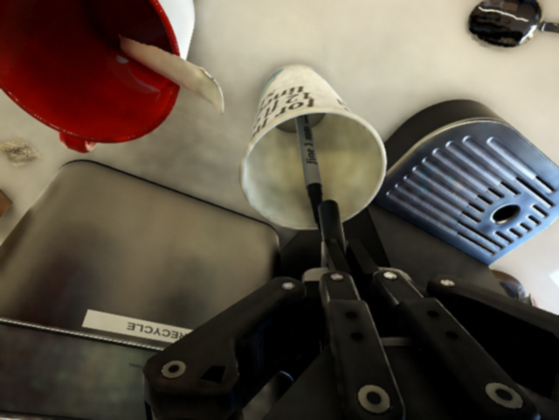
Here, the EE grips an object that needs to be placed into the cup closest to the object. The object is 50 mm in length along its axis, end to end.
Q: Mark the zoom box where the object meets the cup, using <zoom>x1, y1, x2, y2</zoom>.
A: <zoom>160, 0, 480, 320</zoom>
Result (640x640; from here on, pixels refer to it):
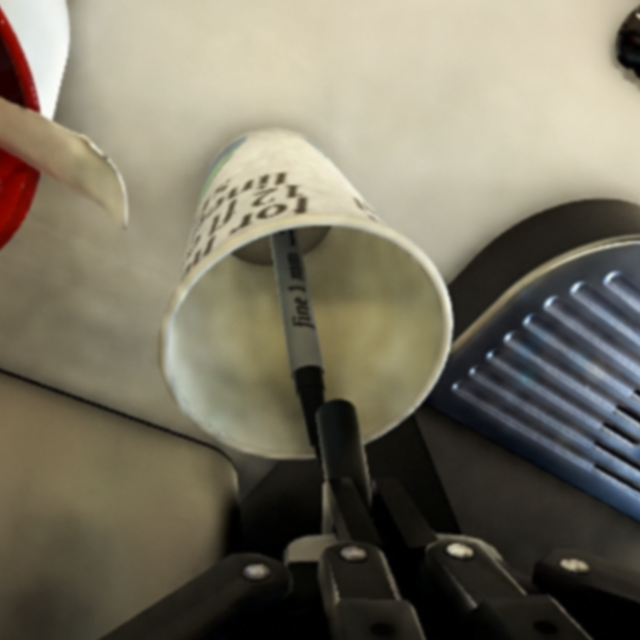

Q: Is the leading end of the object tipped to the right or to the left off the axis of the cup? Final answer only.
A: Right

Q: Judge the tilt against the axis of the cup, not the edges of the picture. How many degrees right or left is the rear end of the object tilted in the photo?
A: 3.3° left.

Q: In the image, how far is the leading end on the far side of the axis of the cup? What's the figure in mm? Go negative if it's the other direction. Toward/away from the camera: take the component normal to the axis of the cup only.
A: 12.4
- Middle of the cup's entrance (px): (305, 356)
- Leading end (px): (336, 414)
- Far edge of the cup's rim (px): (330, 451)
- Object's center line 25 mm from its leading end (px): (347, 475)
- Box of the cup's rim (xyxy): [169, 226, 443, 454]
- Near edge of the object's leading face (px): (332, 399)
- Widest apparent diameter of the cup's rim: 278 px
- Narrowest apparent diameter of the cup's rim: 224 px
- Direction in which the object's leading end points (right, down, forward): [-0.01, -0.67, 0.74]
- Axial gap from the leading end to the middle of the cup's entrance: 14.8 mm
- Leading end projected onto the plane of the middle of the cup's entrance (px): (328, 383)
